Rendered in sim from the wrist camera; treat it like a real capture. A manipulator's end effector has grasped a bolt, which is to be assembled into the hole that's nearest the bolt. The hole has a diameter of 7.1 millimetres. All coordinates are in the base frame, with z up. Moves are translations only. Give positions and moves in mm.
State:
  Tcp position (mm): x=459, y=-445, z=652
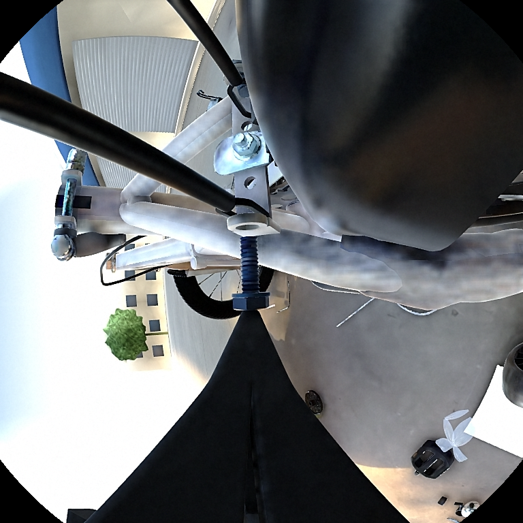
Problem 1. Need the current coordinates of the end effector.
x=459, y=-445, z=652
